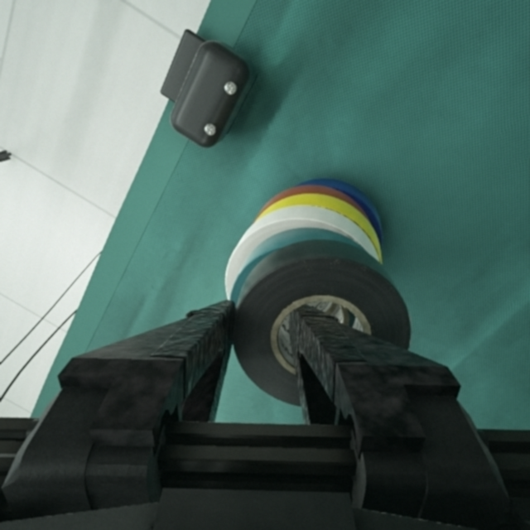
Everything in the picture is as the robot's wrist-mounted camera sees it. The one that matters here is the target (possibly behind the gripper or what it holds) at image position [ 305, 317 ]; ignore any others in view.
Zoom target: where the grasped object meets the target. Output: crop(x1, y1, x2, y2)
crop(220, 140, 530, 450)
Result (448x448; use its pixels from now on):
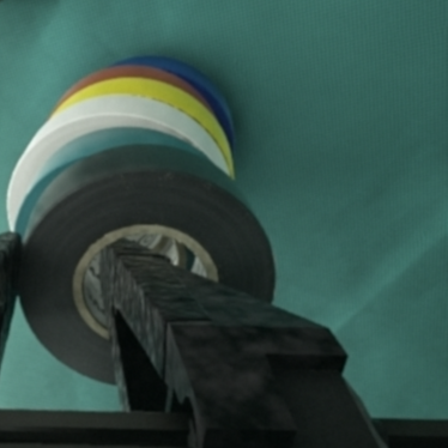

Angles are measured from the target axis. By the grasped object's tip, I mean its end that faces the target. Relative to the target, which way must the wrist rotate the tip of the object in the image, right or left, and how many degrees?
Right, 8 degrees

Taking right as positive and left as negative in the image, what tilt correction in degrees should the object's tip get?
8°

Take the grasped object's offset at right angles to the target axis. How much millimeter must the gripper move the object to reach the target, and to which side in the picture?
4.6 mm to the left

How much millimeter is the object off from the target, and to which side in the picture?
4.6 mm to the right

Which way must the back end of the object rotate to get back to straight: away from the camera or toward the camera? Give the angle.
Away from the camera, 5°

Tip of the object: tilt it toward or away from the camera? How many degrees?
Toward, 5°

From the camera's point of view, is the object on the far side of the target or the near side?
The near side

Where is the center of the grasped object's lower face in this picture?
[140, 252]

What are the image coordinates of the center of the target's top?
[123, 256]

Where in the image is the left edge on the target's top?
[11, 234]

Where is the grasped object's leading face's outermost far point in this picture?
[124, 346]

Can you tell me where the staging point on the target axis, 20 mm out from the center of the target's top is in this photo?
[115, 296]

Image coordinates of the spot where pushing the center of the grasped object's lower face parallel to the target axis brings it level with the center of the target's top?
[142, 239]
